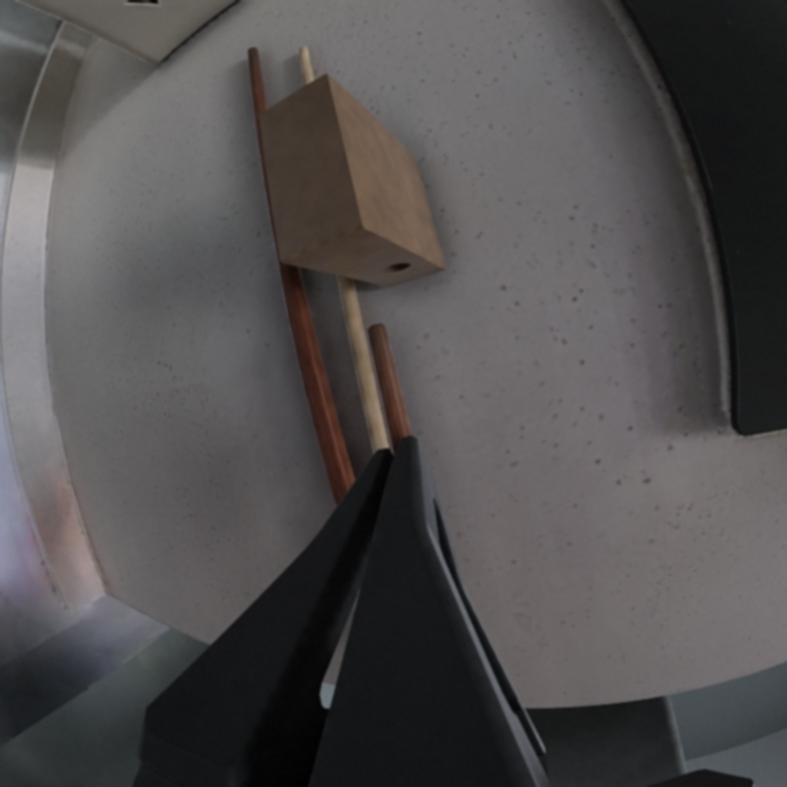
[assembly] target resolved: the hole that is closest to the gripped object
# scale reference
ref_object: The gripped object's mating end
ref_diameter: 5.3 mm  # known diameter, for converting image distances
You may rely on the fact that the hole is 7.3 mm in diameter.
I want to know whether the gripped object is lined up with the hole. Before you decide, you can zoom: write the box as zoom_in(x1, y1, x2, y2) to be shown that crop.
zoom_in(250, 210, 490, 450)
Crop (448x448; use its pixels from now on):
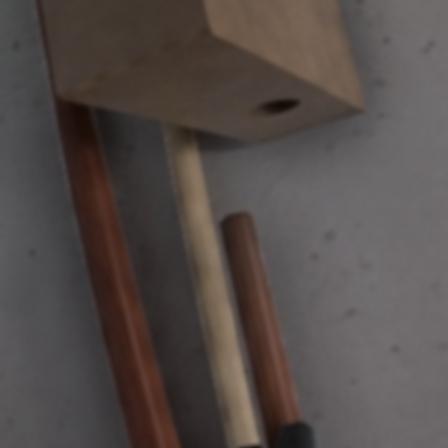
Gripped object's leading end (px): (234, 214)
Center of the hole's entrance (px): (273, 108)
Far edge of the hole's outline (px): (273, 115)
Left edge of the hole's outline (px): (245, 114)
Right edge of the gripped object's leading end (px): (252, 210)
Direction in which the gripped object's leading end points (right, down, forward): [-0.22, -0.97, -0.05]
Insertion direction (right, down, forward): [-0.22, -0.97, -0.06]
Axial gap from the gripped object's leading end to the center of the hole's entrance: 13 mm
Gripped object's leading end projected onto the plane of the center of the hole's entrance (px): (213, 125)
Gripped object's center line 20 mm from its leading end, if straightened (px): (267, 363)

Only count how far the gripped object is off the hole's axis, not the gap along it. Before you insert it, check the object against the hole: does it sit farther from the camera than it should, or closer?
Farther
